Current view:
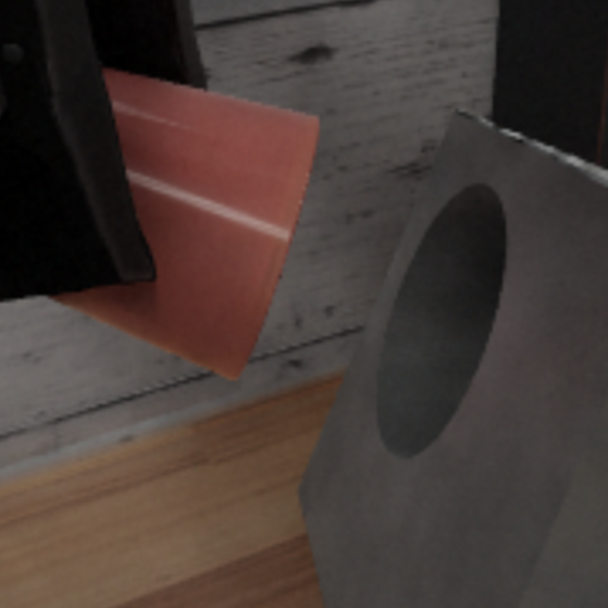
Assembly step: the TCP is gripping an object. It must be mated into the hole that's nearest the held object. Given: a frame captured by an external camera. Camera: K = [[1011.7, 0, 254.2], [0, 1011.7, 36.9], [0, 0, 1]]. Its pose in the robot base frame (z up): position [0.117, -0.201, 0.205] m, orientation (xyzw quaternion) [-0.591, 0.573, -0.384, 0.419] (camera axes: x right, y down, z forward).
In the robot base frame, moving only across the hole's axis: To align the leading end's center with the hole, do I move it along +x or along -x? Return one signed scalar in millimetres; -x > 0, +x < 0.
-2.6

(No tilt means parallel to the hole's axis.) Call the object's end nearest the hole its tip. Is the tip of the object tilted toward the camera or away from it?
toward

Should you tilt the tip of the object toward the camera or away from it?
away

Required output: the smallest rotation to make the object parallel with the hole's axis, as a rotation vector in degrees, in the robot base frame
[5, -2, 3]

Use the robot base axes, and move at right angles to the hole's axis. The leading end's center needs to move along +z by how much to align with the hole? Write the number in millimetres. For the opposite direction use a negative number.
-2.7

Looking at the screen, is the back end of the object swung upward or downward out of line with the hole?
downward

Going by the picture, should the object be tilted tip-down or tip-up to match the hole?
tip-down

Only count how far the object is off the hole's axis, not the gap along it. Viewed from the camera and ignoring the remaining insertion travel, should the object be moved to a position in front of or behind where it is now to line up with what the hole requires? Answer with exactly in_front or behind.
behind

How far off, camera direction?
3.8 mm too close to the camera.
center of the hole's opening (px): (436, 315)
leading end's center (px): (276, 245)
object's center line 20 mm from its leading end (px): (157, 205)
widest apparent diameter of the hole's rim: 285 px
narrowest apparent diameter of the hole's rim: 101 px
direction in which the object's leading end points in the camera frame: [0.95, 0.32, 0.00]
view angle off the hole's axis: 70°
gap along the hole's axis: 29.7 mm
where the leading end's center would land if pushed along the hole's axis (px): (446, 311)
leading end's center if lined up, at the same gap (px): (270, 251)
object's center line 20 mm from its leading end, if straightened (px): (159, 200)
